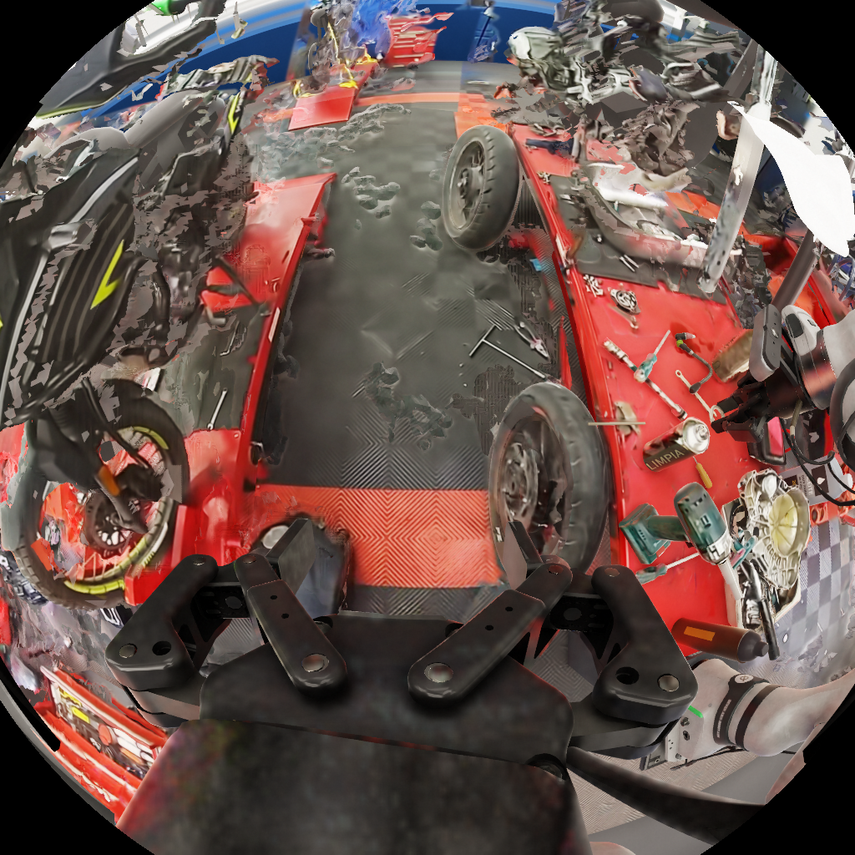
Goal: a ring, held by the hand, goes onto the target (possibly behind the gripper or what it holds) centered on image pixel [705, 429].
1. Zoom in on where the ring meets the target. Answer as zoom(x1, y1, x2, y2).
zoom(670, 360, 770, 460)
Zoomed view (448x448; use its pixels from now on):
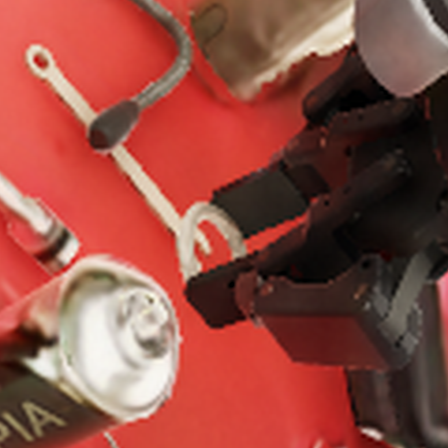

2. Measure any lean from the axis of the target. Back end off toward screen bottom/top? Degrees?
Toward screen bottom, 7°

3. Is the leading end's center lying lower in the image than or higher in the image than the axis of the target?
Higher

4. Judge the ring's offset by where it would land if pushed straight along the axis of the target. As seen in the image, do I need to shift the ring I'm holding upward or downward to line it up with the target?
downward

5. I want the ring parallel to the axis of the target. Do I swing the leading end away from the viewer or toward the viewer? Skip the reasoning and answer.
Away
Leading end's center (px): x=209, y=261
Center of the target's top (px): x=159, y=313
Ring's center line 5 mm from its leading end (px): x=219, y=257
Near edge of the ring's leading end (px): x=182, y=276
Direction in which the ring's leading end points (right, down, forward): [-0.08, 0.24, 0.97]
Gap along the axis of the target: 31.9 mm
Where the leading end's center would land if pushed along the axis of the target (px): x=157, y=291
